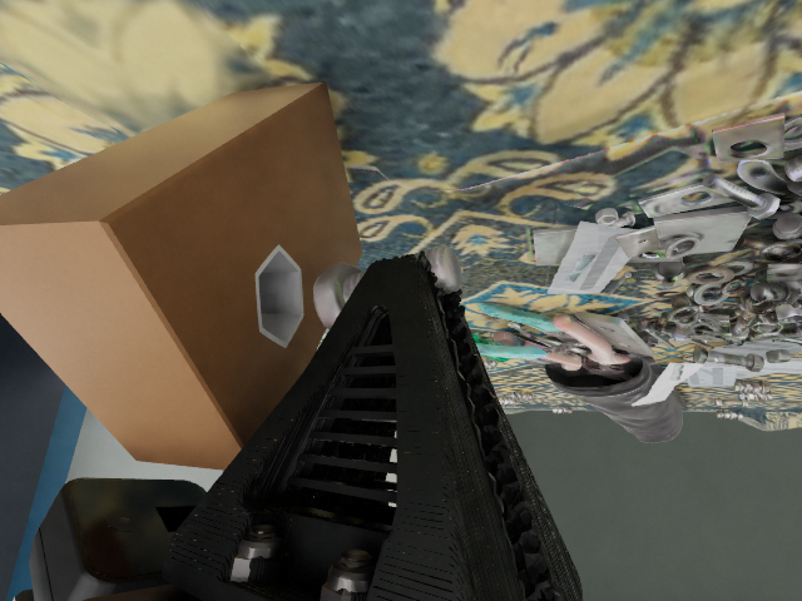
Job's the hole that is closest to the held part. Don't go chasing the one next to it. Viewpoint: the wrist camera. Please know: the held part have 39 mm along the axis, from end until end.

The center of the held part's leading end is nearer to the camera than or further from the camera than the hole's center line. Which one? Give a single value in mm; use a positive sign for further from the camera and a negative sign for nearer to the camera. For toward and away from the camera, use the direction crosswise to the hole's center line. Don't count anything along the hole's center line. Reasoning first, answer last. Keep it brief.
Leading end at (335, 302), hole at (282, 297)
Gap along the axis ≈ 16.8 mm
Pushed straight in, it lands at (283, 302)
Its miss has a component of 1.1 px further from the camera
Scale that way ≈ 1.65 px/mm
Offset = 1.1 / 1.65 = 0.7 mm
Answer: 0.7
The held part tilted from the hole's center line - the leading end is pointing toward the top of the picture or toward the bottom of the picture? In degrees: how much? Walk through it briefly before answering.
Leading end at (335, 302)
30 mm back along its center line: (423, 275)
If it were straight, that would be at (436, 303)
The difference has a component of 26.8 px toward the top of the picture
At about 3.72 px/mm, that's 26.8 / 3.72 = 7.2 mm
Its tail end leans asin(7.2 / 30) = 14° that way, so its leading end points toward the bottom of the picture
Answer: 14 degrees down
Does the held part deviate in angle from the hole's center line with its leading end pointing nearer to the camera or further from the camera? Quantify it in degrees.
18 degrees further
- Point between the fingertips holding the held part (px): (411, 268)
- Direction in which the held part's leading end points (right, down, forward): [-0.84, 0.24, 0.50]
